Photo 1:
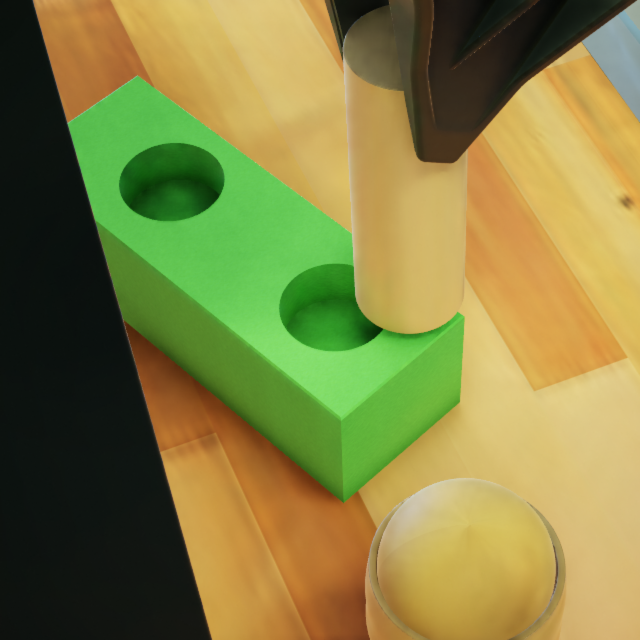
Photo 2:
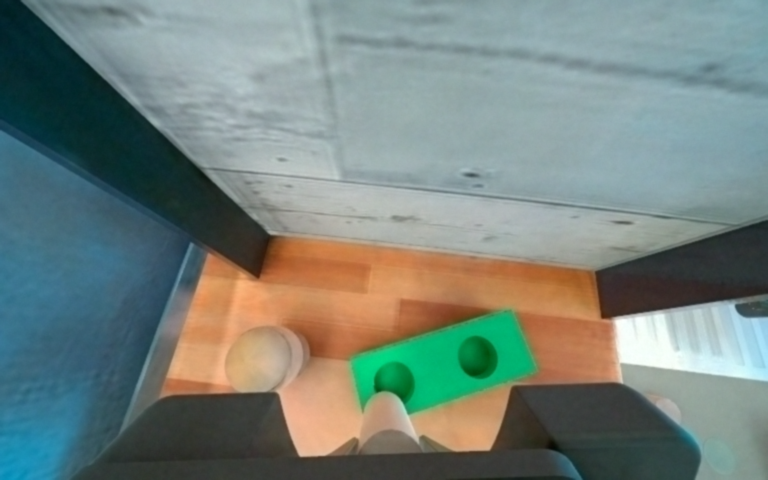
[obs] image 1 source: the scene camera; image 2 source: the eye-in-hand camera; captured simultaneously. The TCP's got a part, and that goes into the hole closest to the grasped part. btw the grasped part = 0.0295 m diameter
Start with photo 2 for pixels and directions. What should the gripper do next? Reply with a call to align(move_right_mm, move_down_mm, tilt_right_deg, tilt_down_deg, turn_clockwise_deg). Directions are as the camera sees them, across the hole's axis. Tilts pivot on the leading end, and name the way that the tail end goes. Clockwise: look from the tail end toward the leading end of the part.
align(7.1, -19.3, -1, 1, 0)
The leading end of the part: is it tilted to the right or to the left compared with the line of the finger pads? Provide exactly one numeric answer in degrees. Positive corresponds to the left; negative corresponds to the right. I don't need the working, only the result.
1
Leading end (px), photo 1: (409,290)
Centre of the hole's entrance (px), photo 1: (335,306)
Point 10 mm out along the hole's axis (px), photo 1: (334,283)
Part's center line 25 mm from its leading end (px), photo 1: (408,230)
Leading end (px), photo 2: (384,415)
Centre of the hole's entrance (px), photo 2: (394,383)
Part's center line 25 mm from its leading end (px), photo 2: (385,425)
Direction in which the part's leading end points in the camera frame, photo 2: [-0.03, 0.34, 0.94]
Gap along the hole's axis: 0.002 m
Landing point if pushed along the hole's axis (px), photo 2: (384,414)
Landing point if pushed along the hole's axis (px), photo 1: (409,296)
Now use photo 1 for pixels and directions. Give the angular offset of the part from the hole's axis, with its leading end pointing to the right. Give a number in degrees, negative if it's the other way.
1
